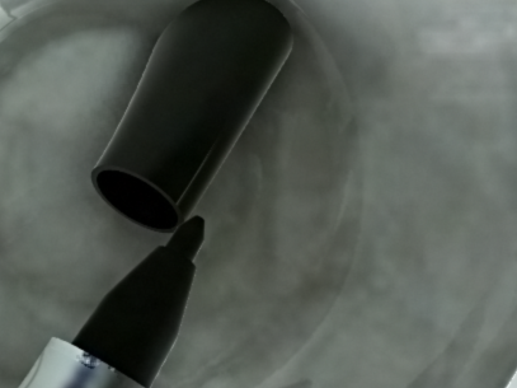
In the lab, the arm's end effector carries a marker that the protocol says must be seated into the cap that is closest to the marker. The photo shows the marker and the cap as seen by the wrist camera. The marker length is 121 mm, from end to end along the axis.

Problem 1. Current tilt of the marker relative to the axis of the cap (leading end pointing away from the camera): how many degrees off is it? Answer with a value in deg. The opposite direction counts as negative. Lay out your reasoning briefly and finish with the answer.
If it were straight, the marker would be seen about 64° from end-on
It's seen about 68° from end-on
Its back end leans 68 - 64 = 4° away from the camera, so its leading end points toward the camera
So: -4
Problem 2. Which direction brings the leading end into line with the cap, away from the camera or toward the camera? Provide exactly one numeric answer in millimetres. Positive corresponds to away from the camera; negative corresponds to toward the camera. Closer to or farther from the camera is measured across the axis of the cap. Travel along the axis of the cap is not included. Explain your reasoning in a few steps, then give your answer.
Leading end at [200, 217], cap at [136, 200]
Gap along the axis ≈ 0.9 mm
Pushed straight in, it lands at [203, 211]
Its miss has a component of 24.5 px toward the camera
Scale that way ≈ 3.09 px/mm
Offset = 24.5 / 3.09 = 7.9 mm
So: 7.9
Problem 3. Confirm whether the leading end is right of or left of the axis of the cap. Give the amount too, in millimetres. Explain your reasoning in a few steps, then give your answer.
Leading end at [200, 217], cap at [136, 200]
Gap along the axis ≈ 0.9 mm
Pushed straight in, it lands at [203, 211]
Its miss has a component of 63.2 px right
Scale that way ≈ 7.2 px/mm
Offset = 63.2 / 7.2 = 8.8 mm
So: right, 8.8 mm
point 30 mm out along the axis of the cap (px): [22, 376]
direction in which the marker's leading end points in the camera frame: [0.49, -0.70, 0.53]
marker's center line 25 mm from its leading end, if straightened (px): [105, 380]
